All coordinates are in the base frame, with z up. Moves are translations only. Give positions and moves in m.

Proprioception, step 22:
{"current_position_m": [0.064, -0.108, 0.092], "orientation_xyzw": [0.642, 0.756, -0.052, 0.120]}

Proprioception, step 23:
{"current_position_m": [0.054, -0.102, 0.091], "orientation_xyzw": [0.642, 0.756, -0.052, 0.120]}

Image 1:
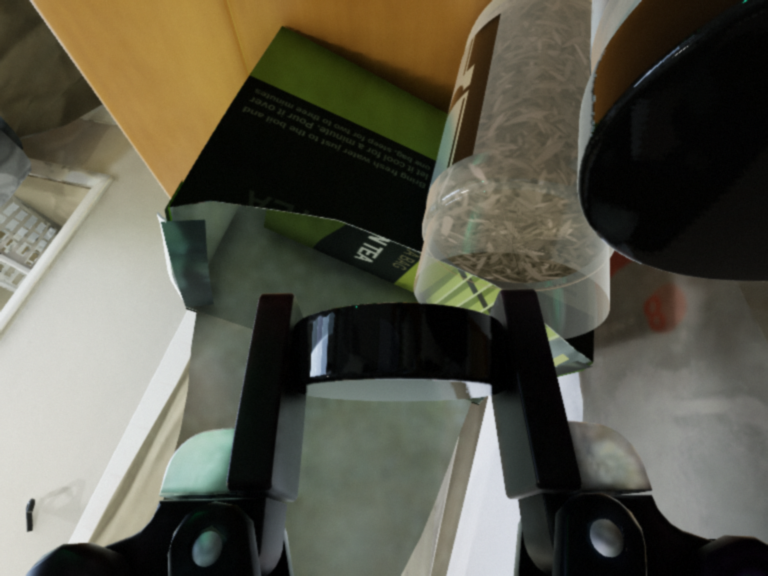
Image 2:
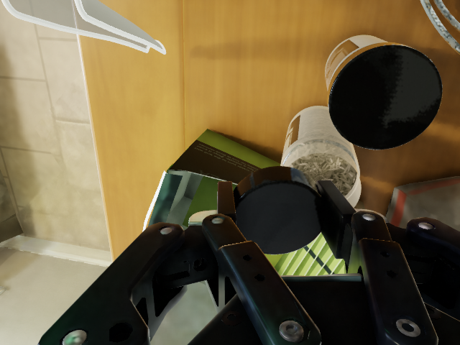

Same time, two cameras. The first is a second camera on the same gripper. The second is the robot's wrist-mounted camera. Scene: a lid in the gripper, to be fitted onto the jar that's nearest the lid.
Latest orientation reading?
[0.642, 0.756, -0.052, 0.120]
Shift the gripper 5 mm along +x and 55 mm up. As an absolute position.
[0.059, -0.102, 0.146]
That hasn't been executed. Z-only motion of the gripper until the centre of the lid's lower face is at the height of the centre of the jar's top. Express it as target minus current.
[0.000, 0.000, -0.024]
